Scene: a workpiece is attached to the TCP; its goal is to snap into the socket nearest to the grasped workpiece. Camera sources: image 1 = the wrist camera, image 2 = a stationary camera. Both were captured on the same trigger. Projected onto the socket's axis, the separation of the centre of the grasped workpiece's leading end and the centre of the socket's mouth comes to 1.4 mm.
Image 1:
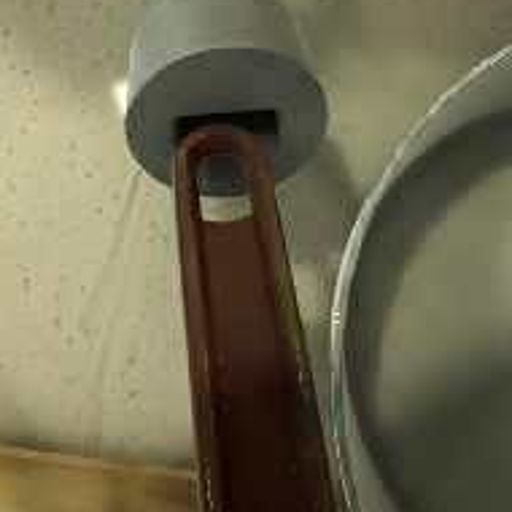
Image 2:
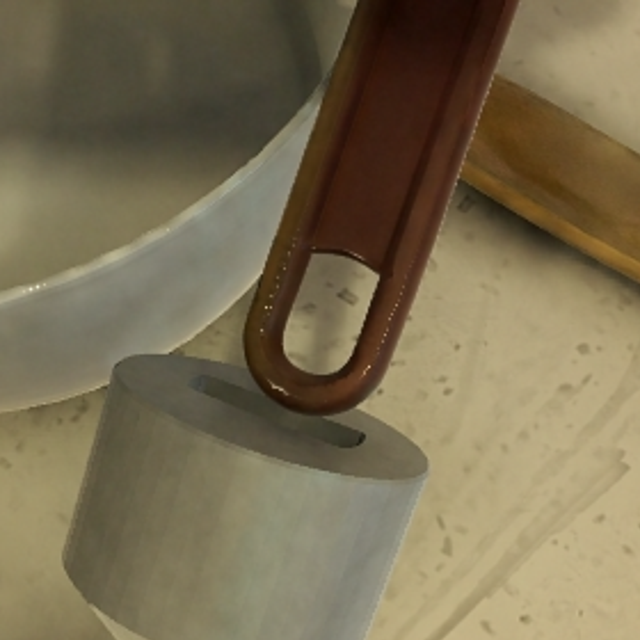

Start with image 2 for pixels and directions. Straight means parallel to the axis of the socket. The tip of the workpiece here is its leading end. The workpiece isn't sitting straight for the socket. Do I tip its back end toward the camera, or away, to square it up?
Toward

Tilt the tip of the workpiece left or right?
Right

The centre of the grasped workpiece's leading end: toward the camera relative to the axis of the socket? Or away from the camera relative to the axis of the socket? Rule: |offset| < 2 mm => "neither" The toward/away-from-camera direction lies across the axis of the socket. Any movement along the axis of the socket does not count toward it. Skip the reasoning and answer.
Toward

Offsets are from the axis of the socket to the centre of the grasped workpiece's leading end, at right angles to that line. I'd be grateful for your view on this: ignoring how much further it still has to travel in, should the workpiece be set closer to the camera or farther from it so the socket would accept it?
farther
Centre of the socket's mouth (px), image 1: x=227, y=131
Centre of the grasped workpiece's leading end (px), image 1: x=214, y=128
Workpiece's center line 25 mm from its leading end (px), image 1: x=228, y=232
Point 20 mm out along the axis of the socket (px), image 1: x=236, y=198
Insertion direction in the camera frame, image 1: [-0.09, -0.67, 0.74]
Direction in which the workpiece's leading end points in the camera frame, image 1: [-0.12, -0.83, 0.55]
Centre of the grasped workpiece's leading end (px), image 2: x=292, y=412
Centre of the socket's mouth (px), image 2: x=274, y=411
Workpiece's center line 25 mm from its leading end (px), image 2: x=355, y=239
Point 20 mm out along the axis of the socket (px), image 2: x=319, y=274
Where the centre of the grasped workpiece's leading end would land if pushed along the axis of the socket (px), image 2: x=288, y=421
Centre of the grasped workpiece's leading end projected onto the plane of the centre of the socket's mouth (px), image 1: x=214, y=124

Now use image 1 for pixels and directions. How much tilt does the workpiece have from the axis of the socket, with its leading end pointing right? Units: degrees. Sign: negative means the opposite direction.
-1

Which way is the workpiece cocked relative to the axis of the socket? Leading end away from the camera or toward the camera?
Toward

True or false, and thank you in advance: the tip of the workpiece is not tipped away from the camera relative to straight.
True
